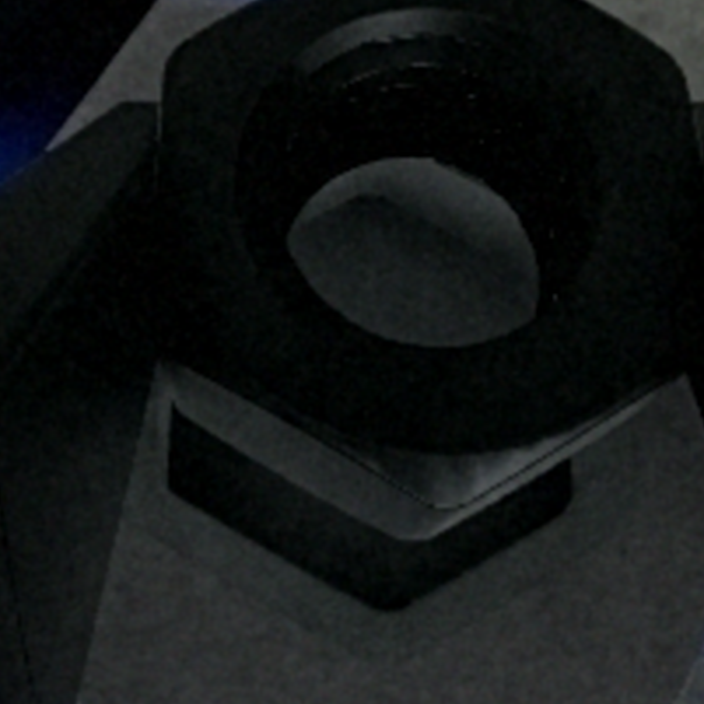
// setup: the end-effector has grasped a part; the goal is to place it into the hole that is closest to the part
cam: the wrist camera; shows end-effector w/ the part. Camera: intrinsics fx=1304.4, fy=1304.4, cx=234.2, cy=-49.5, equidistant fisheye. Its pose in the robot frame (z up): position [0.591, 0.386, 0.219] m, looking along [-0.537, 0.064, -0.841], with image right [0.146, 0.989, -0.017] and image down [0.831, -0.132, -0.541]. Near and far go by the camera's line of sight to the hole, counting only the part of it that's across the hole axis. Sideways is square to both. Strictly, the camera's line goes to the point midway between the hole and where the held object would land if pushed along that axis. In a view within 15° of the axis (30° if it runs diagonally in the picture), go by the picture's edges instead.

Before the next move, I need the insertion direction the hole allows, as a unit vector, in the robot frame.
[0.00, 0.00, -1.00]

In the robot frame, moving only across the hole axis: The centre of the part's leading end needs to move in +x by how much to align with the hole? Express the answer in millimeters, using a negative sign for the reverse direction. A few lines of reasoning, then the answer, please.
Move right ≈ 0.4 mm, along [0.49, 0.87, 0.00]
Move away from the camera ≈ -3.4 mm, along [-0.87, 0.49, 0.00]
x: 0.4 × 0.49 + -3.4 × -0.87 = 3.2 mm
Answer: +3.2

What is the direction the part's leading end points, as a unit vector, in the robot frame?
[-0.02, 0.01, -1.00]

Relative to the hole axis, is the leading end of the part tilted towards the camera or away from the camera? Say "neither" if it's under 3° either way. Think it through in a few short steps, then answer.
Leading end at (404, 291)
20 mm back along its center line: (429, 217)
If it were straight, that would be at (430, 212)
The difference has a component of 4.4 px towards the camera
At about 11.88 px/mm, that's 4.4 / 11.88 = 0.4 mm
Its rear end leans asin(0.4 / 20) = 1° that way, so its leading end points away from the camera
Answer: neither

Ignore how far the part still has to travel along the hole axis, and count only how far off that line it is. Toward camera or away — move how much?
3.4 mm toward the camera.

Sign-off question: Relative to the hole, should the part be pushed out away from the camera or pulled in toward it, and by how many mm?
In toward the camera, 3.4 mm

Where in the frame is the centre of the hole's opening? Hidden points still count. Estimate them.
(384, 363)

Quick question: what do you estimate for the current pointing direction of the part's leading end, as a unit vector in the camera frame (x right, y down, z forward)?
[0.02, 0.53, 0.85]

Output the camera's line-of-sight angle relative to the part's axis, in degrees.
18°

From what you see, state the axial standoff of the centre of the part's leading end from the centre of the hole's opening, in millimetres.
13.8 mm

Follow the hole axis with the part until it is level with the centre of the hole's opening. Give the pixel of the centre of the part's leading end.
(390, 332)
